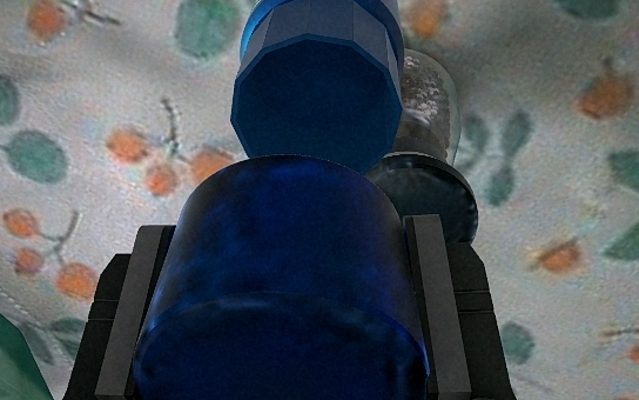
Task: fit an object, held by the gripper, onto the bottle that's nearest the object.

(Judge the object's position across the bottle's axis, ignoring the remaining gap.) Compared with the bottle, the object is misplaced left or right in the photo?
Left

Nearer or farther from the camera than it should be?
farther

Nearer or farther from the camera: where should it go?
nearer

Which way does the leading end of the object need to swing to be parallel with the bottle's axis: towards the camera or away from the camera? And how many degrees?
away, 7 deg

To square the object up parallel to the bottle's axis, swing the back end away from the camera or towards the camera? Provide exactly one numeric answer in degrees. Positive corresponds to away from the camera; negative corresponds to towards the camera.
-7

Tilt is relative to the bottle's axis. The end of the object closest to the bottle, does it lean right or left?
It leans left.

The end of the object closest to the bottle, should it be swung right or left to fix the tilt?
It should be swung right.
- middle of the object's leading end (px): x=289, y=241
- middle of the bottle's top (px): x=315, y=115
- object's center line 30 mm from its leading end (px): x=281, y=367
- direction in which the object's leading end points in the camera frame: [0.06, -0.63, 0.78]
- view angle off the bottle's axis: 27 deg
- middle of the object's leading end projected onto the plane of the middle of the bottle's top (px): x=301, y=151
